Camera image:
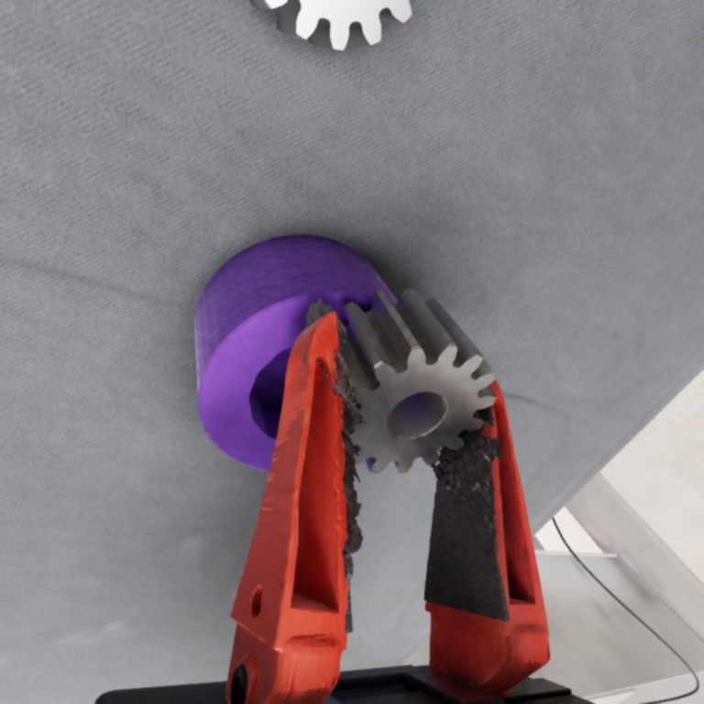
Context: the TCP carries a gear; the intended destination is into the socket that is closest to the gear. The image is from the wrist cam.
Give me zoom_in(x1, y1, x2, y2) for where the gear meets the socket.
zoom_in(220, 100, 620, 500)
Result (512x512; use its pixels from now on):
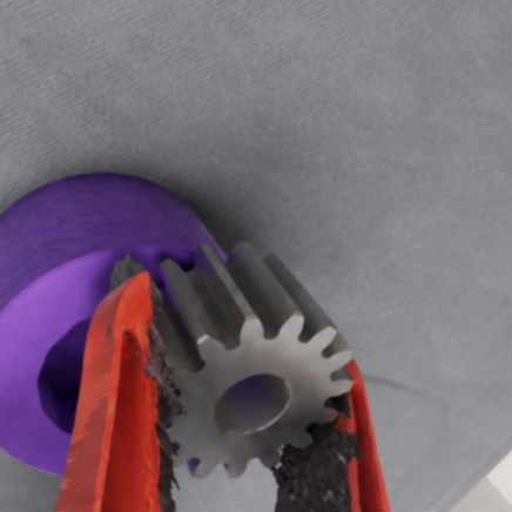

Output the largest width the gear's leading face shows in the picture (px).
194 px

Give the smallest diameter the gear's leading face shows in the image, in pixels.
143 px

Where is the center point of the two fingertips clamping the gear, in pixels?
(236, 324)

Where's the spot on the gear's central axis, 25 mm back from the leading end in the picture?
(251, 403)

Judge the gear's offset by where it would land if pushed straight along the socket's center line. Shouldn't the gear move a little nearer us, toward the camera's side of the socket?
No

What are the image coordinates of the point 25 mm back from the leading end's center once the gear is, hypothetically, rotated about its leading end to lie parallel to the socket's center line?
(253, 402)

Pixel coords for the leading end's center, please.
(209, 325)

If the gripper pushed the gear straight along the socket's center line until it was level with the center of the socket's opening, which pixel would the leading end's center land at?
(199, 309)

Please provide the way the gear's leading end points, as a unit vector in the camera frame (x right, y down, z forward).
[-0.27, -0.59, 0.76]

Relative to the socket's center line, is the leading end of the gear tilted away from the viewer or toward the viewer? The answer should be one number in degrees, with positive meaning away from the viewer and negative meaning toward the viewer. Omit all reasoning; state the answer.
0

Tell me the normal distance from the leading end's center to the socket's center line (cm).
2.42 cm
